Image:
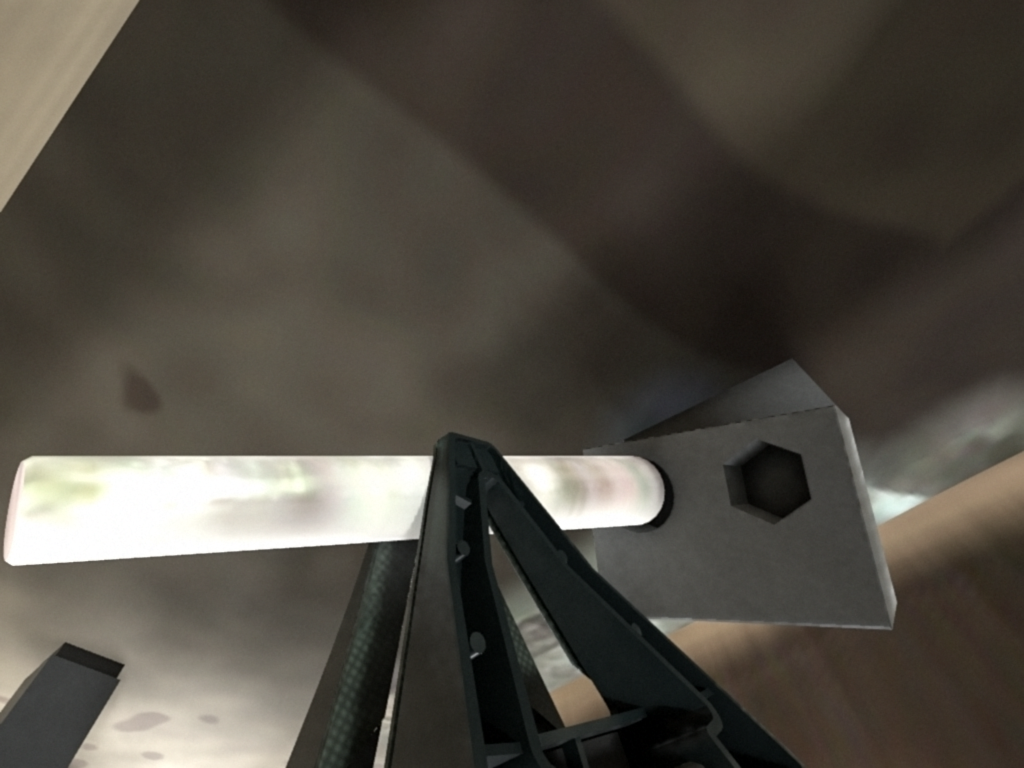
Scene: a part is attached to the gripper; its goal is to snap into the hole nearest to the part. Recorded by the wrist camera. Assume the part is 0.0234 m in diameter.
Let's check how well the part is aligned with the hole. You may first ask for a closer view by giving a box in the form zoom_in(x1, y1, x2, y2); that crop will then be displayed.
zoom_in(480, 370, 690, 580)
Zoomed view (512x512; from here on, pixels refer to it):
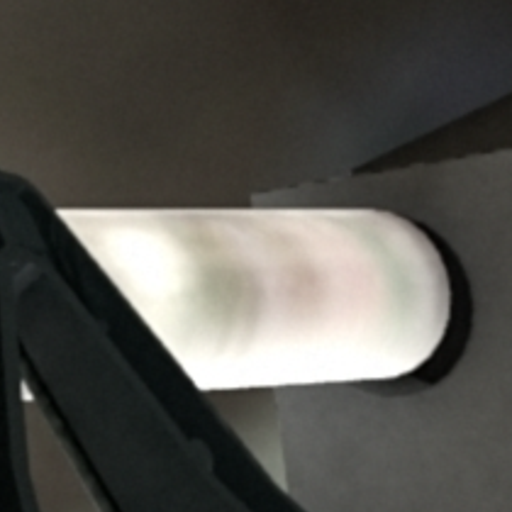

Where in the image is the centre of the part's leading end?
[374, 292]

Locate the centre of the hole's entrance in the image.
[384, 303]

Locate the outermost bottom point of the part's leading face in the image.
[381, 377]

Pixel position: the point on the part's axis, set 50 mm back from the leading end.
[164, 298]

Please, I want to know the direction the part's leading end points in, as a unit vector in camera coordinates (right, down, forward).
[0.66, 0.14, 0.74]

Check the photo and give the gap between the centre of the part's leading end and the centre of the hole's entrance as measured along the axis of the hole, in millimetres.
2.5 mm

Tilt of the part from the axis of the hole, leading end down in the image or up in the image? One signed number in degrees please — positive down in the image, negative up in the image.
0

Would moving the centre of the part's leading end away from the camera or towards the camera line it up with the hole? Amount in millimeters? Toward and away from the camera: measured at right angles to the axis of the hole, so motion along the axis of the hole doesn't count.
Towards, 0.2 mm

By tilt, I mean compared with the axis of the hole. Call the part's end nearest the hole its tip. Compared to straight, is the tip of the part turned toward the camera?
Yes

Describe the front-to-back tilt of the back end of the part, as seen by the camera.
Leaning away from the camera
